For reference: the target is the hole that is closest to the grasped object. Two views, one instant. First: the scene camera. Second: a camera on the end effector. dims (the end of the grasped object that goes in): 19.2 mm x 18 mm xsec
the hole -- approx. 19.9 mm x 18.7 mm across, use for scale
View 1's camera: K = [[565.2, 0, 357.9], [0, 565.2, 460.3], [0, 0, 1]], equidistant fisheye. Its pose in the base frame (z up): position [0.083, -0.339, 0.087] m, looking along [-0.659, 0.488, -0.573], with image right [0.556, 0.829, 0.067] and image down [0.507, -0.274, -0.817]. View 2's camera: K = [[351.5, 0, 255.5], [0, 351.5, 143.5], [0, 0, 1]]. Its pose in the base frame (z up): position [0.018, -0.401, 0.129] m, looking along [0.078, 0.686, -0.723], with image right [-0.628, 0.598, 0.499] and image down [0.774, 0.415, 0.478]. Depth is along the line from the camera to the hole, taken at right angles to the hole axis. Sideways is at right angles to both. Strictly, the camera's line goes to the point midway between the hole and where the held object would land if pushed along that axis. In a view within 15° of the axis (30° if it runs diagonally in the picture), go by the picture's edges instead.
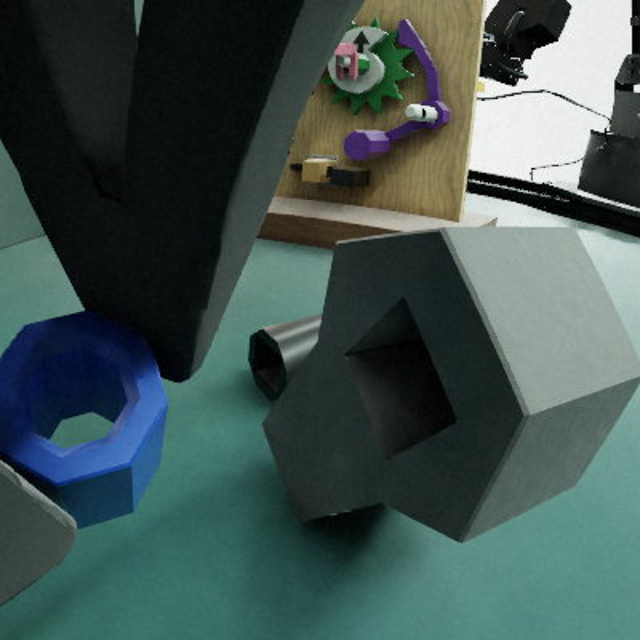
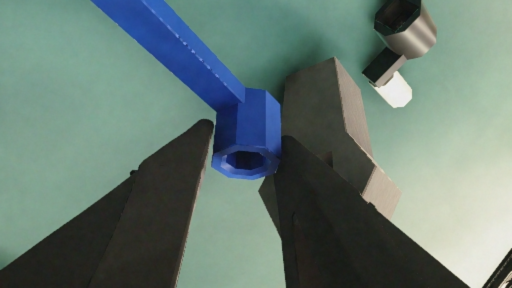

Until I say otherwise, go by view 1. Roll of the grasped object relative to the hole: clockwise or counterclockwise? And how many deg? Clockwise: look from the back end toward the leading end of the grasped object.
5° counterclockwise
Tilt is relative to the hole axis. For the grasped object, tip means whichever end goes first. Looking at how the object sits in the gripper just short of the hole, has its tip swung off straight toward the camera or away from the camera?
Its tip has swung 3° toward the camera.
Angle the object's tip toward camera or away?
away
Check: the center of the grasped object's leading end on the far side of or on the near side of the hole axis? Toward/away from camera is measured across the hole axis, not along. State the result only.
Near side
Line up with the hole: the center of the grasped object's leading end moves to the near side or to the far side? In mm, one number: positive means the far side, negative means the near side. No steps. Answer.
3
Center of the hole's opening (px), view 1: (394, 384)
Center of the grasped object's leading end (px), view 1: (154, 407)
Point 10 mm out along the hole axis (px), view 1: (336, 399)
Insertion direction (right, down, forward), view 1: [0.83, -0.27, 0.49]
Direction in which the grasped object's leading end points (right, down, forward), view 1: [0.85, -0.27, 0.45]
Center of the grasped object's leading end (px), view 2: (264, 148)
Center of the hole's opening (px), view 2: (310, 179)
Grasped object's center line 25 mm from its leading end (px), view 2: (208, 104)
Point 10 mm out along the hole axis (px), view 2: (296, 170)
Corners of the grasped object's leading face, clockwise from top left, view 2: (251, 128), (278, 117), (280, 172), (249, 181)
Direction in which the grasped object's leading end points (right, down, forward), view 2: [0.58, 0.46, 0.68]
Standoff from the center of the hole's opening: 35 mm
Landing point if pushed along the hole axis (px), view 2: (319, 187)
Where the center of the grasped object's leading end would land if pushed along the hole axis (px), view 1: (397, 350)
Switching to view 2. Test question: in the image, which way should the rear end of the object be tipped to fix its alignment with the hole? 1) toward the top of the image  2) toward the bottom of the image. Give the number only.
2
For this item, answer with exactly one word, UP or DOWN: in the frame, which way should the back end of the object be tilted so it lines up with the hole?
DOWN
